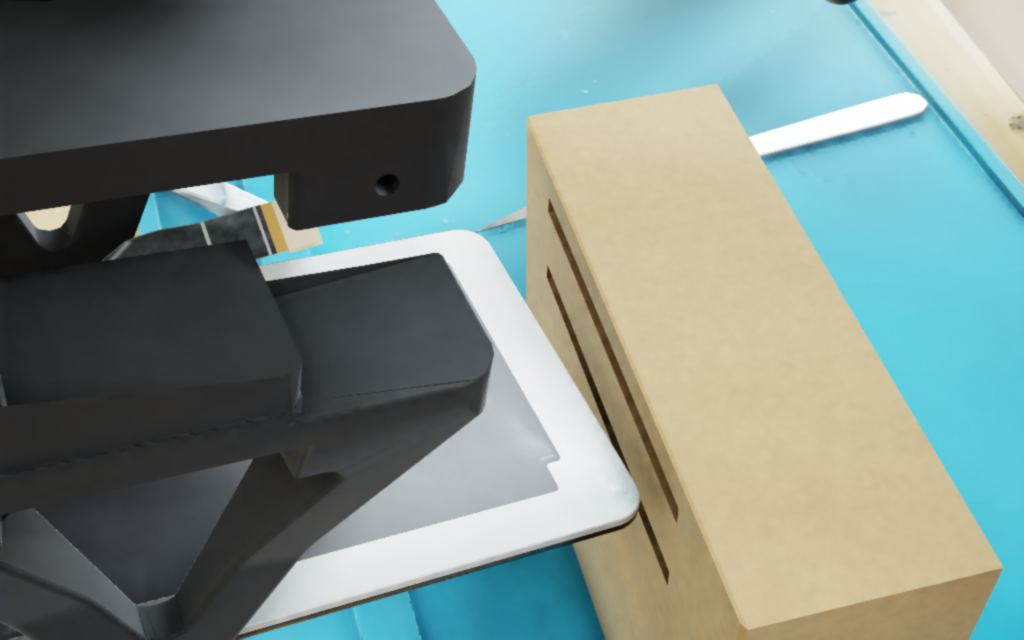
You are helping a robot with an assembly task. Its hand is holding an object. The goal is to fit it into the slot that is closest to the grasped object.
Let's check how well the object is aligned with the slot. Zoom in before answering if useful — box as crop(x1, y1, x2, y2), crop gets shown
crop(260, 40, 840, 620)
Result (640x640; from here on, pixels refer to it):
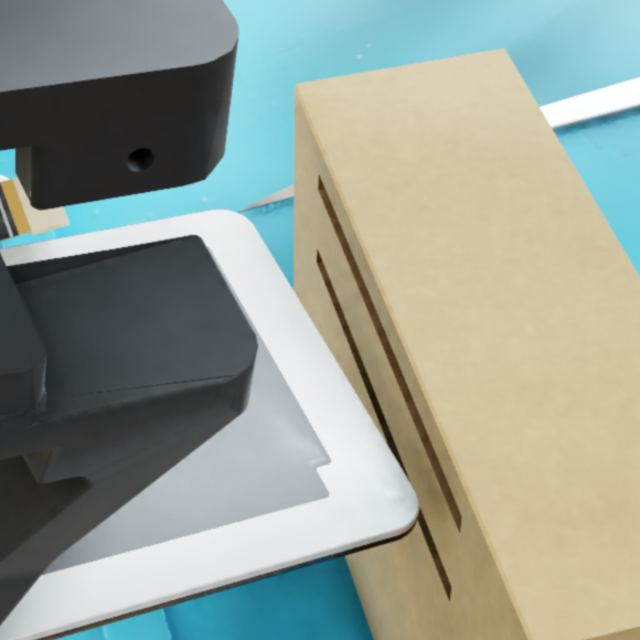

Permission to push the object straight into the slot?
No. Swing the object's tail end 12° farther from the camera, pivoting on its leading end. Shift the object 1.0 mm up in the image and 5.2 mm closer to the camera. Then guide it straight in.
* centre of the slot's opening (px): (382,335)
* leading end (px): (328,352)
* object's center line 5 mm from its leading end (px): (300,358)
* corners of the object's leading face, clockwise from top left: (248,212), (427,507), (424,518), (246,223)
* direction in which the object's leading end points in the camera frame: [0.91, -0.20, 0.37]
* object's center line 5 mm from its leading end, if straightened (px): (298,358)
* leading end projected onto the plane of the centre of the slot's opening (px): (376,342)
